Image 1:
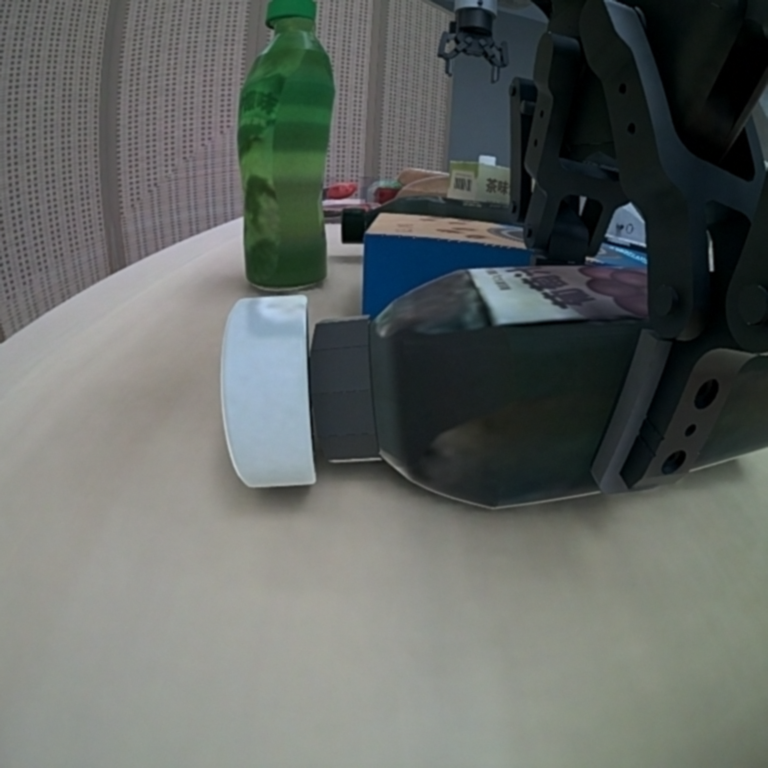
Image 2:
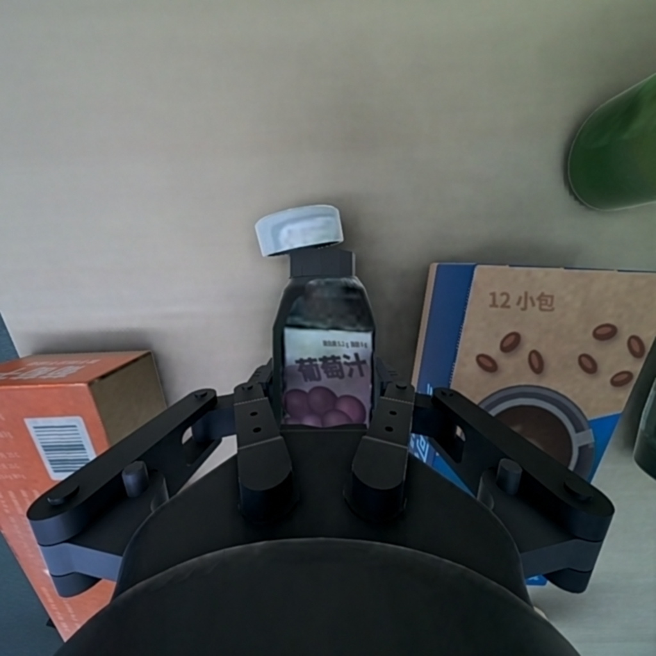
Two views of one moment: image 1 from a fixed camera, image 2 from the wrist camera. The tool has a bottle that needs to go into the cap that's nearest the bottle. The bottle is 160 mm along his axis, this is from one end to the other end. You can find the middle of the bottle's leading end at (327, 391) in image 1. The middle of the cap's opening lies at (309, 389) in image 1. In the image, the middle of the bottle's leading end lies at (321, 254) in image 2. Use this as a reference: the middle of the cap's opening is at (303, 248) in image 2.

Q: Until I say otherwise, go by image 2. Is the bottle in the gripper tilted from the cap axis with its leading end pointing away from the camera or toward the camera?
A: Away

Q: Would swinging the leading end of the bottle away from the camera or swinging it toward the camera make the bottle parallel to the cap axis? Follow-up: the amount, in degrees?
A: Toward, 8 deg

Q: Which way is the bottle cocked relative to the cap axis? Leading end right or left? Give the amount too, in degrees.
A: Right, 10 deg

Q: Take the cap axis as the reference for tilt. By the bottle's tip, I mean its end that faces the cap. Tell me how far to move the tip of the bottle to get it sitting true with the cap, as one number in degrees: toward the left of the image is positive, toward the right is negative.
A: 10°

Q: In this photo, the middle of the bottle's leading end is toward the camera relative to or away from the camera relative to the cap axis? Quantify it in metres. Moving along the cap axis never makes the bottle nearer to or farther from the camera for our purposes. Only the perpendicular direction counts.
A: Away, 0.0057 m

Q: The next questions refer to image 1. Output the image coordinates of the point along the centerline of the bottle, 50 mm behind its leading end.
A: (519, 375)

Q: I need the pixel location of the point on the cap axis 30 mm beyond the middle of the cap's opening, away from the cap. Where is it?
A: (435, 383)

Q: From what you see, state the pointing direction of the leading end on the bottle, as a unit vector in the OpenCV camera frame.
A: [-0.99, 0.08, 0.05]

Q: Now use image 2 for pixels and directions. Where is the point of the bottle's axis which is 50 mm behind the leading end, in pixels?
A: (322, 343)

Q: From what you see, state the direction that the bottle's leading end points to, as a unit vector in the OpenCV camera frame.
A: [-0.01, -0.99, -0.12]

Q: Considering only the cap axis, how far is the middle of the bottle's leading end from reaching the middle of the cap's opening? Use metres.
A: 0.0045 m

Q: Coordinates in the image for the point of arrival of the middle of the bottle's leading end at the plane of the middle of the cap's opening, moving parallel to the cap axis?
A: (320, 246)

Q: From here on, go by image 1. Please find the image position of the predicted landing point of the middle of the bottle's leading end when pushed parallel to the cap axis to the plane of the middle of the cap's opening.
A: (310, 392)
